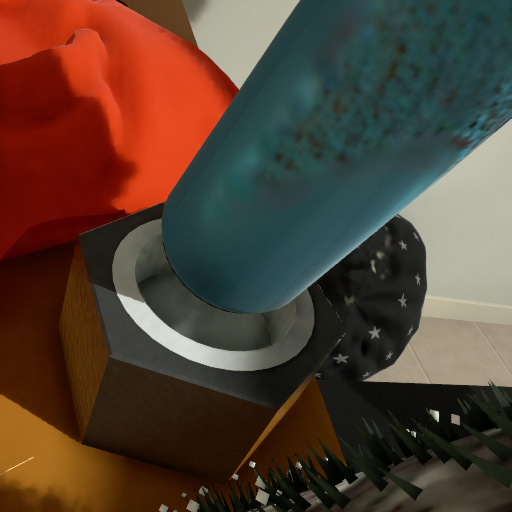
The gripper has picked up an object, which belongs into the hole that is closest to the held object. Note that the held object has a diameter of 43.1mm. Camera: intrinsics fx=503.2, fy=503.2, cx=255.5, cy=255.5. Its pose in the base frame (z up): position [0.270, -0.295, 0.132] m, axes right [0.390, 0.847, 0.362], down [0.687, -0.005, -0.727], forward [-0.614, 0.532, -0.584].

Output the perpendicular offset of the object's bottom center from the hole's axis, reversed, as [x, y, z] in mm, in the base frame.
[2.8, 0.0, 0.0]
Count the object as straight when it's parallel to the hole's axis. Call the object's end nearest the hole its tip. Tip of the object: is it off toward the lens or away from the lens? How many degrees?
Away from the lens, 12°
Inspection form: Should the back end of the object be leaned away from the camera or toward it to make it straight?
The back end should be leaned 12° away from the camera.
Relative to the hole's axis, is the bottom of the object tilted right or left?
left
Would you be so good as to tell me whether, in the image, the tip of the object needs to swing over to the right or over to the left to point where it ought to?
It needs to swing 12° over to the right.
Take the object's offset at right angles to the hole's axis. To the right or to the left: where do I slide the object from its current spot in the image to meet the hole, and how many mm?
To the right, 1.7 mm
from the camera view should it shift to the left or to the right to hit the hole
to the right
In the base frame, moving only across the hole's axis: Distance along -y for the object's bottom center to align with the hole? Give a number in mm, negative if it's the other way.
0.0
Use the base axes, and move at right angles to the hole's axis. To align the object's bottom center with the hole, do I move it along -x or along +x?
+x
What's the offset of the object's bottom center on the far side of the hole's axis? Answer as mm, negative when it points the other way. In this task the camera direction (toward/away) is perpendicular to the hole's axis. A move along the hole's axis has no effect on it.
2.3
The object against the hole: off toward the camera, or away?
away
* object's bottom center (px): (227, 251)
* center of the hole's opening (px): (219, 283)
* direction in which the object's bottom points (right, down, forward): [-0.50, 0.50, 0.71]
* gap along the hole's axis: 9.9 mm
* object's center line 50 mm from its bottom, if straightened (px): (302, 83)
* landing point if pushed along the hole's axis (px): (215, 276)
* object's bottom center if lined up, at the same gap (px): (230, 258)
